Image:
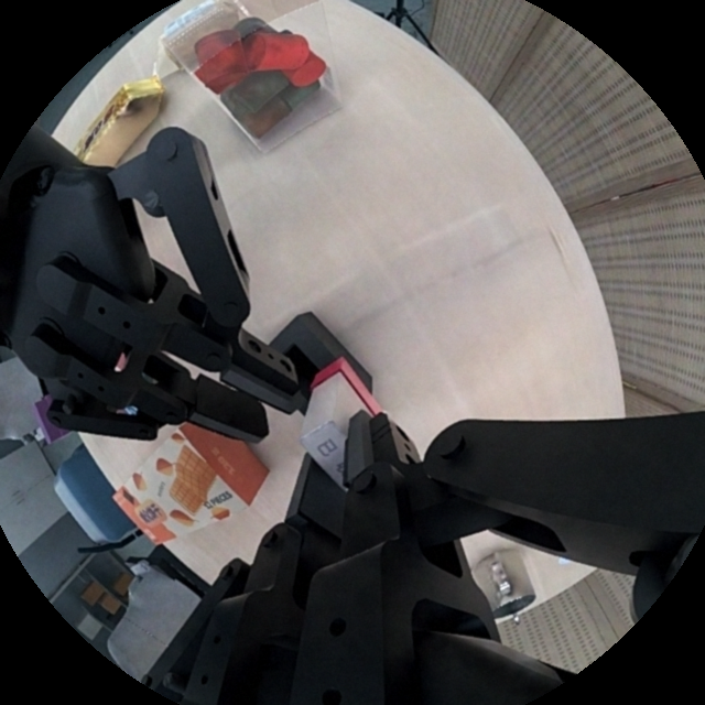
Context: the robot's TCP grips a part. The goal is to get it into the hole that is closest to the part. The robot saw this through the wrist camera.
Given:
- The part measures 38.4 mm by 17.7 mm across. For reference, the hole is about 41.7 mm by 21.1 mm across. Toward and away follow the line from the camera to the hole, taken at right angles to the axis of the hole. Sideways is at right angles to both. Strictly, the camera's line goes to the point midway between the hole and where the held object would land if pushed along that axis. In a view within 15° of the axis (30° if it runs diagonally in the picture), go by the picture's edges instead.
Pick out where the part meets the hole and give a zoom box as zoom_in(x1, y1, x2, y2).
zoom_in(230, 230, 500, 500)
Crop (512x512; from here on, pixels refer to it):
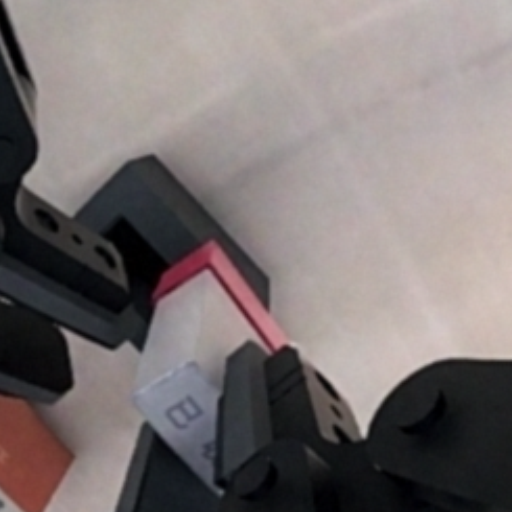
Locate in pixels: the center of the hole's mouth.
(141, 277)
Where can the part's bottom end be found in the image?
(227, 311)
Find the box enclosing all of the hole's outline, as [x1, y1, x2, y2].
[79, 212, 205, 339]
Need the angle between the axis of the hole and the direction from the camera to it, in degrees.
22.5
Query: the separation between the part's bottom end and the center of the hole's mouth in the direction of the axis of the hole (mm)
27.5
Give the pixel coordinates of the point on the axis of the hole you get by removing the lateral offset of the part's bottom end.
(118, 305)
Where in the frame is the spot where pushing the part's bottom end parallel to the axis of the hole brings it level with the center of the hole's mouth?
(234, 281)
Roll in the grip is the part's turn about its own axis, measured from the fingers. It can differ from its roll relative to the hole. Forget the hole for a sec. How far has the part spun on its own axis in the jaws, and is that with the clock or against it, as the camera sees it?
7.2 degrees with the clock
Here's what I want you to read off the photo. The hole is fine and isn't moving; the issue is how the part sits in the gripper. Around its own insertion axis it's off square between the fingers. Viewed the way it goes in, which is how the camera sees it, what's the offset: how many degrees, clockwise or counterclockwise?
7.2 degrees clockwise
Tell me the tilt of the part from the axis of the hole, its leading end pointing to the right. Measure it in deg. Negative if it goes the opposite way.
-3.5
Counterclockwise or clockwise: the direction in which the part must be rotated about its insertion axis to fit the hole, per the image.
counterclockwise
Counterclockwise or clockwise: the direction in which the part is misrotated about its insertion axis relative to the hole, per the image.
clockwise
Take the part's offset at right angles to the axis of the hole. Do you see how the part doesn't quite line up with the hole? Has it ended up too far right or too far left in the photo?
It's ended up too far right.
